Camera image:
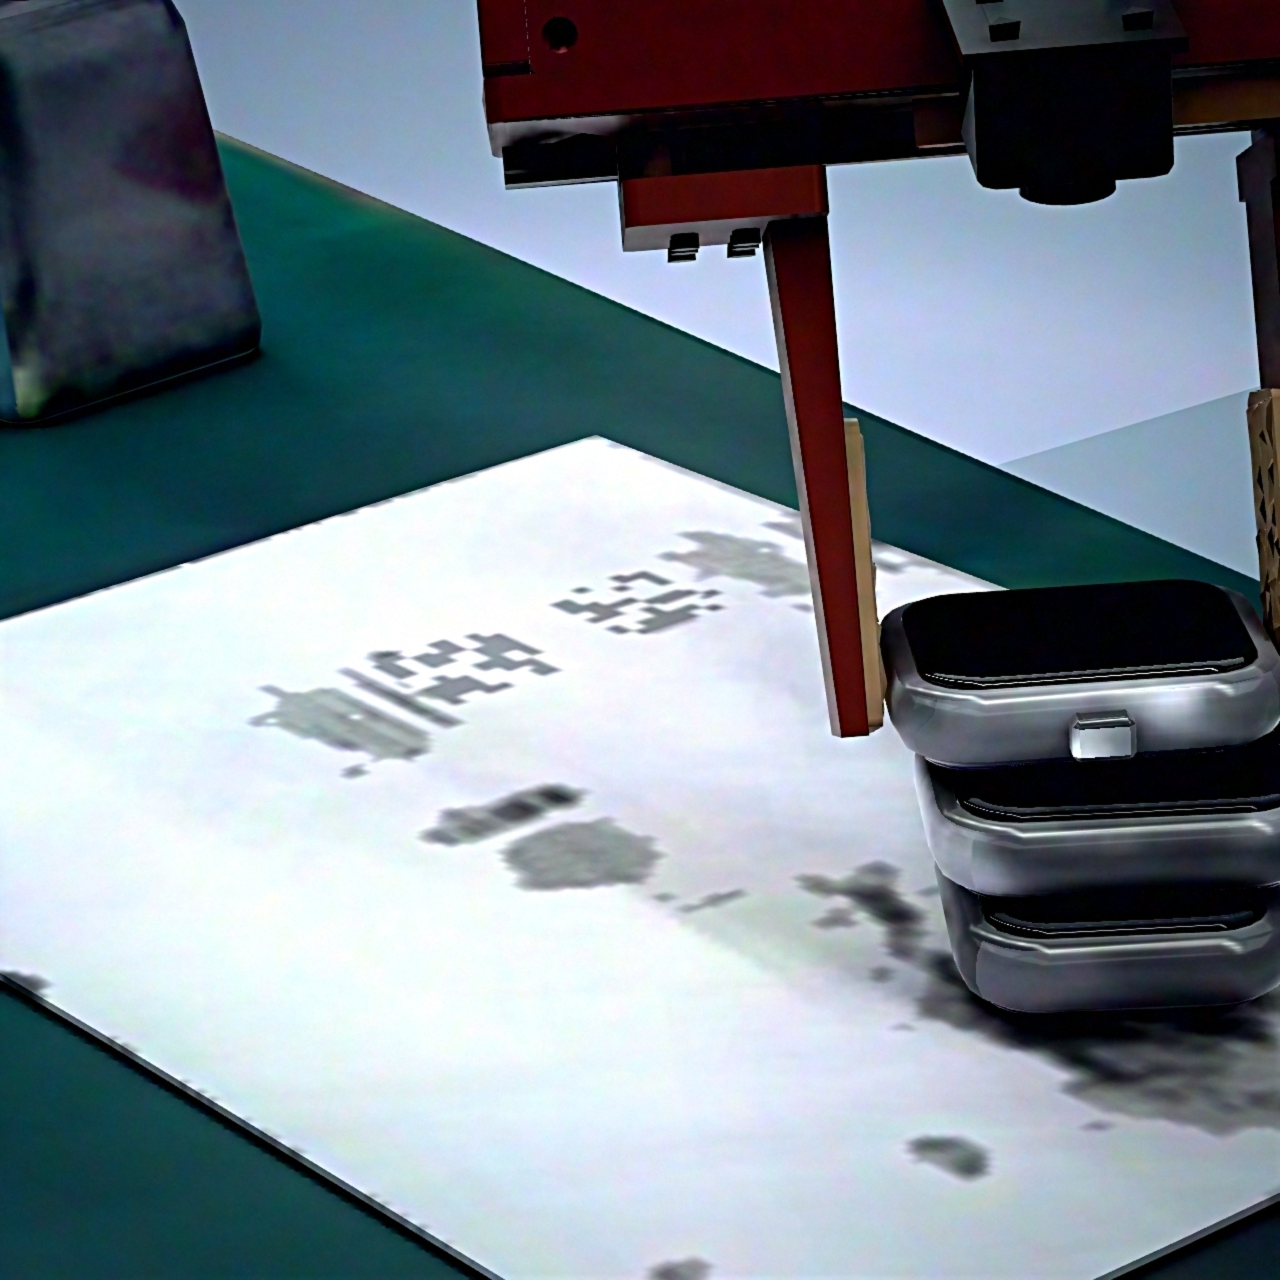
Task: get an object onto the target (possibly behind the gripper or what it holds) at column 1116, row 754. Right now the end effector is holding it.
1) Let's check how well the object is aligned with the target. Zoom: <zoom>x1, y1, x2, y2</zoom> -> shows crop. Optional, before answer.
<zoom>640, 390, 1280, 1030</zoom>
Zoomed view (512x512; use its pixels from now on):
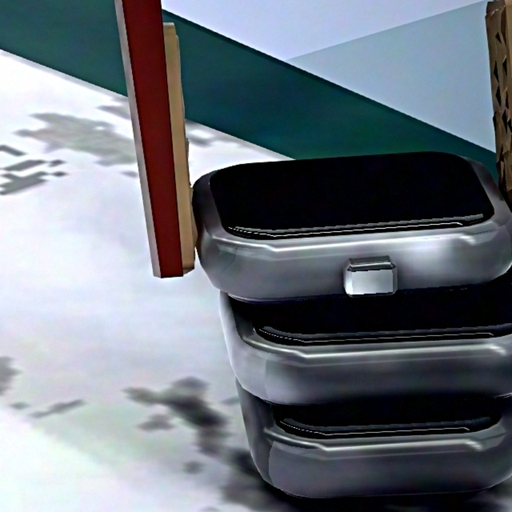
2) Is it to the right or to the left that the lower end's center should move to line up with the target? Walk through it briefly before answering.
Lower end at (351, 271), target at (380, 291)
Gap along the axis ≈ 1.8 mm
Pushed straight on, it lands at (351, 281)
Its miss has a component of 29.7 px to the left
Scale that way ≈ 6.16 px/mm
Offset = 29.7 / 6.16 = 4.8 mm
Answer: Right
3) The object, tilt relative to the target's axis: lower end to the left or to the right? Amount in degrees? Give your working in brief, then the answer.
Lower end at (351, 271)
10 mm back along its center line: (349, 213)
If it were straight, that would be at (351, 214)
The difference has a component of 1.6 px to the left
At about 6.17 px/mm, that's 1.6 / 6.17 = 0.3 mm
Its top leans asin(0.3 / 10) = 2° that way, so its lower end points to the right
Answer: 2 deg right
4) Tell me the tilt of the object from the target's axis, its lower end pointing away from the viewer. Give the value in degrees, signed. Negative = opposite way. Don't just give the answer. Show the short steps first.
If it were straight, the object would be seen about 67° from end-on
It's seen about 69° from end-on
Its top leans 69 - 67 = 2° away from the viewer, so its lower end points toward the viewer
Answer: -2
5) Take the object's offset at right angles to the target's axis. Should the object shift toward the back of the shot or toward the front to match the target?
Toward the front
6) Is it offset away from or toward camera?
Away
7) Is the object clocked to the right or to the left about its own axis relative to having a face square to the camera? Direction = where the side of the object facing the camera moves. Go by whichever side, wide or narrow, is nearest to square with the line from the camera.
Right
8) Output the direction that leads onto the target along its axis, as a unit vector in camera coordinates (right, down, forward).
[0.03, 0.93, 0.37]
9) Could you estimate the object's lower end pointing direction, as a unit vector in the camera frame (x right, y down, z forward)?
[0.05, 0.94, 0.33]
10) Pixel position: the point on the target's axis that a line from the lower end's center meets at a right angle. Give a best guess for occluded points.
(380, 281)
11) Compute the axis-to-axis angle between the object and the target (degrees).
3
